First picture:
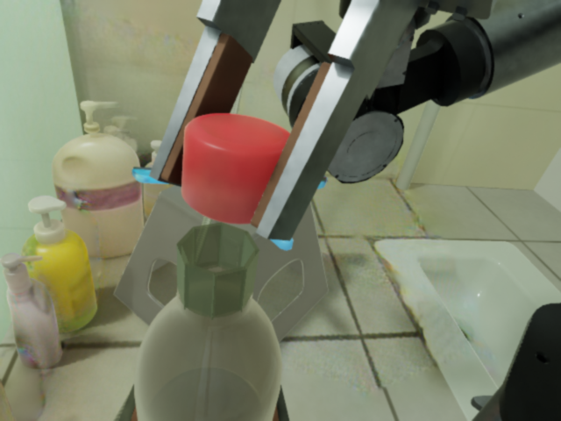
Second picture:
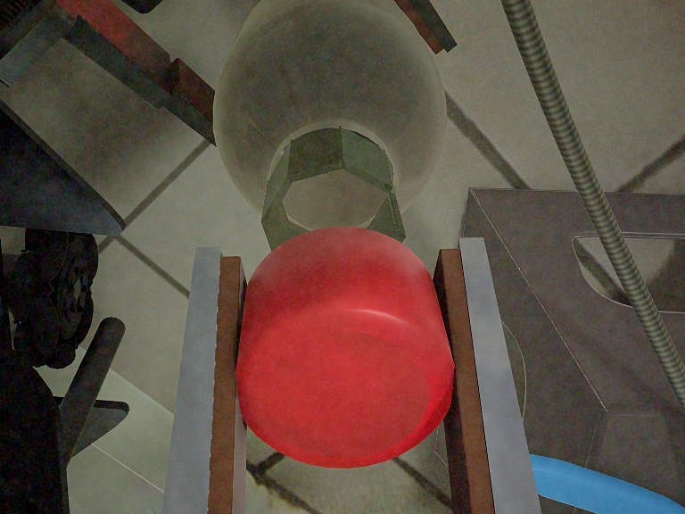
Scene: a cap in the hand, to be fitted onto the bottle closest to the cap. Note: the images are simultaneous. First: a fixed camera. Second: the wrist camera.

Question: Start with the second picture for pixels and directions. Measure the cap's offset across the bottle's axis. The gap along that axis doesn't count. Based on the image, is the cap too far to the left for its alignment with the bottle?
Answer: No
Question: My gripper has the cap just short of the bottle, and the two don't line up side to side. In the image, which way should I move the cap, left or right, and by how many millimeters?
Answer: Left, 0.8 mm
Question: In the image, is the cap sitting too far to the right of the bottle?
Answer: Yes
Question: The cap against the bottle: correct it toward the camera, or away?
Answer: toward the camera
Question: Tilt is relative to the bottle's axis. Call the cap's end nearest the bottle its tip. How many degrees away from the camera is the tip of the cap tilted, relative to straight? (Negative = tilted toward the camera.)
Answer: -4°
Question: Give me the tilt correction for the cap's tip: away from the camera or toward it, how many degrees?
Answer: Away from the camera, 4°
